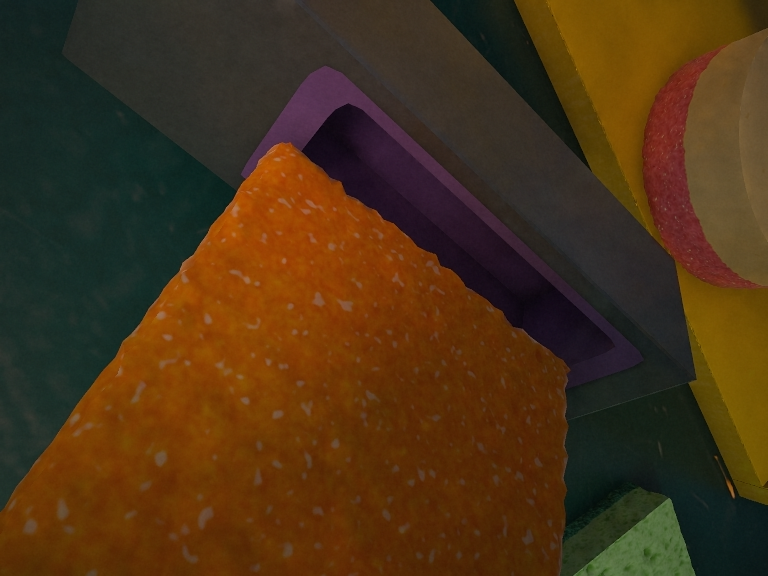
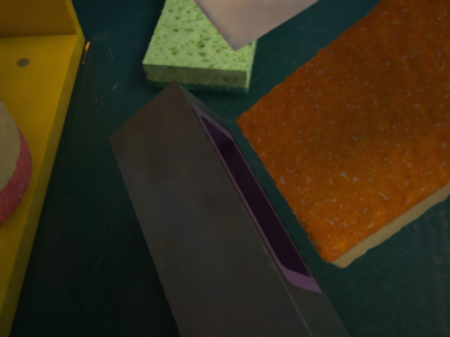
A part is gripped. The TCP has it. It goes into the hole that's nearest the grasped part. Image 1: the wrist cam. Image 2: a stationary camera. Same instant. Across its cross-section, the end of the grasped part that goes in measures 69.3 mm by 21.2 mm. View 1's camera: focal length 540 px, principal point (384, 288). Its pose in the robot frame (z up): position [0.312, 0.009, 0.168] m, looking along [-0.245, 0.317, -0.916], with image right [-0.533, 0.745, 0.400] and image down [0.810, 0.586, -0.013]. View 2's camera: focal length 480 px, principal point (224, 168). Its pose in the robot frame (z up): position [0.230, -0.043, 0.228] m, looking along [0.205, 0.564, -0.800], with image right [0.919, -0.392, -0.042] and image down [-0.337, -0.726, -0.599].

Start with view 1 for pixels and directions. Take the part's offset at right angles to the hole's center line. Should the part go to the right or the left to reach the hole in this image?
The right
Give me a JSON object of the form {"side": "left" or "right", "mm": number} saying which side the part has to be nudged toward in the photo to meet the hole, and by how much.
{"side": "right", "mm": 7.0}
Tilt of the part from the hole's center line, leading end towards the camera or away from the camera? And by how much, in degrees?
Towards, 1°
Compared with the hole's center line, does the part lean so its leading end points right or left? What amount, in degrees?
0°
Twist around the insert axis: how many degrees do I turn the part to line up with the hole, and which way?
2°, clockwise
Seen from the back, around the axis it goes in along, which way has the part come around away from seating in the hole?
Counterclockwise
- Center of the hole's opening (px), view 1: (449, 268)
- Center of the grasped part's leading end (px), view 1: (407, 284)
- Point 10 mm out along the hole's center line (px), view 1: (440, 303)
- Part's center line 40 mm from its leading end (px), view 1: (343, 483)
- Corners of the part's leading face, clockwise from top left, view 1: (286, 131), (571, 361), (493, 393), (232, 202)
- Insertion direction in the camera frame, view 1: [0.25, -0.69, 0.68]
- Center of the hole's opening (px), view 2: (252, 191)
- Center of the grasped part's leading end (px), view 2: (283, 191)
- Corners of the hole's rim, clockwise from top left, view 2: (198, 113), (231, 138), (312, 279), (281, 266)
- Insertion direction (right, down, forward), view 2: [-0.76, 0.60, 0.24]
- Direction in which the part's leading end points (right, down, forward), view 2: [-0.77, 0.60, 0.23]
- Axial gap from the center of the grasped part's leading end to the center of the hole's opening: 10.3 mm
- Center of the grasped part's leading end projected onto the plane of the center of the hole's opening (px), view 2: (262, 207)
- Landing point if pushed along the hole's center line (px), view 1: (418, 249)
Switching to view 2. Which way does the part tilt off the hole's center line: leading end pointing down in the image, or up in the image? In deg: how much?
0°
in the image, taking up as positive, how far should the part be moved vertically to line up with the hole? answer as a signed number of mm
+7.1 mm
